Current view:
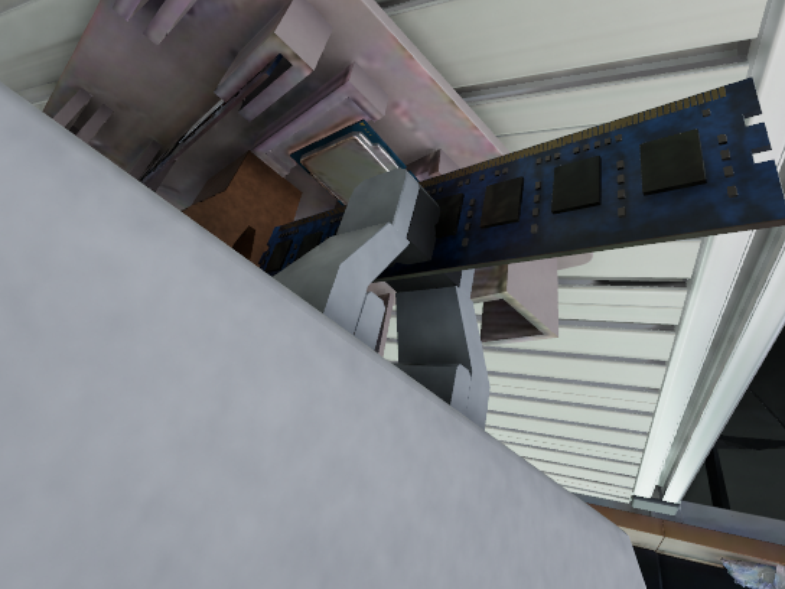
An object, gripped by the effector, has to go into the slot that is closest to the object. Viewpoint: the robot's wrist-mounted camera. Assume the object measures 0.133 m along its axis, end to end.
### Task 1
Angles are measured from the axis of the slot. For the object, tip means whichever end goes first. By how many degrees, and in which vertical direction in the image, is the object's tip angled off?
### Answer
5° up
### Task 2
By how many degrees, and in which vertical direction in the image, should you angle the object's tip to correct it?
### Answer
5° down
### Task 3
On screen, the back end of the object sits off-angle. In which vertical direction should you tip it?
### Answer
Up
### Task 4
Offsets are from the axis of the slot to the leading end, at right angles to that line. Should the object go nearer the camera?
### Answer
No
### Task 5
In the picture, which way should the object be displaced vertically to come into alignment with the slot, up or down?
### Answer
Up
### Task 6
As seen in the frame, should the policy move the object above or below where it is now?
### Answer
Above
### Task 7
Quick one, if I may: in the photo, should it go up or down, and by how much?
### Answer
Up, 3.0 mm
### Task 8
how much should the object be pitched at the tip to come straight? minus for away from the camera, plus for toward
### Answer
+2°
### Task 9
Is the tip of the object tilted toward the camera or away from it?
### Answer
away
